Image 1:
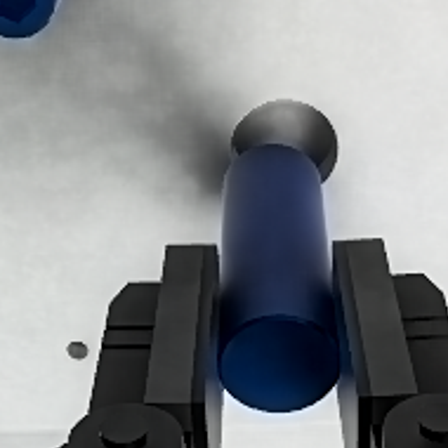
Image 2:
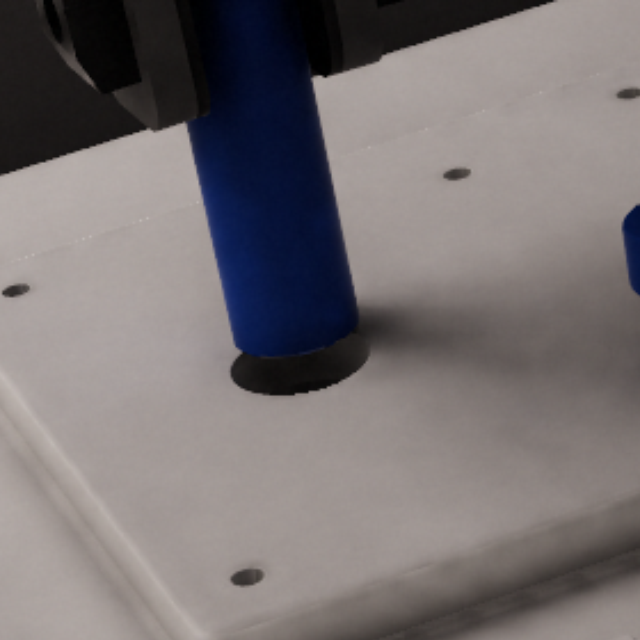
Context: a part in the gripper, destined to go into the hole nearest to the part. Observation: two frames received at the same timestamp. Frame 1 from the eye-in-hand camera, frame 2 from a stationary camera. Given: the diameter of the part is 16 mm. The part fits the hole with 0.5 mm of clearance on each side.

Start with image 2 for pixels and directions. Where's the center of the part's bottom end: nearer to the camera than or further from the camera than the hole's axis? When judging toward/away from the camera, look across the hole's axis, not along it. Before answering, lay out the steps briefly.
Image 2: leading end at (297, 332), hole at (299, 360)
Image 1: leading end at (272, 186), hole at (284, 150)
Let g be the gap along the axis, d the offset away from image 2's camera, and s the offset to the right in image 2
s ≈ 0.3 mm
In image 2 it looks 3.5 mm out along the axis: 0.9 g + 0.45 d = 3.5
In image 1 it looks 5.8 mm out along the axis: 0.39 g + 0.88 d - 0.28 s = 5.8
Solving: g = 0.7 mm, d = 6.4 mm
Final answer: Further
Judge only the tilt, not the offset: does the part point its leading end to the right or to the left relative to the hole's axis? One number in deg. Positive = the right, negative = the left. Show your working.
Leading end at (297, 332)
30 mm back along its center line: (250, 107)
If it were straight, that would be at (255, 112)
The difference has a component of 4.2 px to the left
At about 8.29 px/mm, that's 4.2 / 8.29 = 0.5 mm
Its back end leans asin(0.5 / 30) = 1° that way, so its leading end points to the right
Final answer: +1
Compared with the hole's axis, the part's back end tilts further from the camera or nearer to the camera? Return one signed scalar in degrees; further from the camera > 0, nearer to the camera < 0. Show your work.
Leading end at (297, 332)
30 mm back along its center line: (250, 107)
If it were straight, that would be at (255, 112)
The difference has a component of 6.0 px further from the camera
At about 3.16 px/mm, that's 6.0 / 3.16 = 1.9 mm
Its back end leans asin(1.9 / 30) = 4° that way, so its leading end points nearer to the camera
Final answer: +4
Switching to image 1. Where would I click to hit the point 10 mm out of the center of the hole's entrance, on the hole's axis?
(285, 175)
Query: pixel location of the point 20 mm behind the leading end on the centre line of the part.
(274, 250)
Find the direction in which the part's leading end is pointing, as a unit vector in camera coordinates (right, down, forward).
[-0.08, -0.36, 0.93]
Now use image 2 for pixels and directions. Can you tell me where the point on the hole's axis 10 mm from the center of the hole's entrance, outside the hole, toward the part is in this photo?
(286, 288)
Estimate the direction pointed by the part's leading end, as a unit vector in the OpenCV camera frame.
[0.21, 0.88, 0.43]
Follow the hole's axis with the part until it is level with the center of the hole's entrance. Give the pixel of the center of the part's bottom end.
(298, 337)
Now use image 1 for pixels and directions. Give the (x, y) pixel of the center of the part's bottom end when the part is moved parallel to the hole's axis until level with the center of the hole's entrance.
(272, 184)
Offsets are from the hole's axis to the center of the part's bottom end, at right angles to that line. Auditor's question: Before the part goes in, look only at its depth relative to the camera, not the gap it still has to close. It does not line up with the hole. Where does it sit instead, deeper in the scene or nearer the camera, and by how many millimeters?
Deeper in the scene, 6.0 mm
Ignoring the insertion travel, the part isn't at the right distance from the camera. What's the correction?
Bring it closer to the camera.
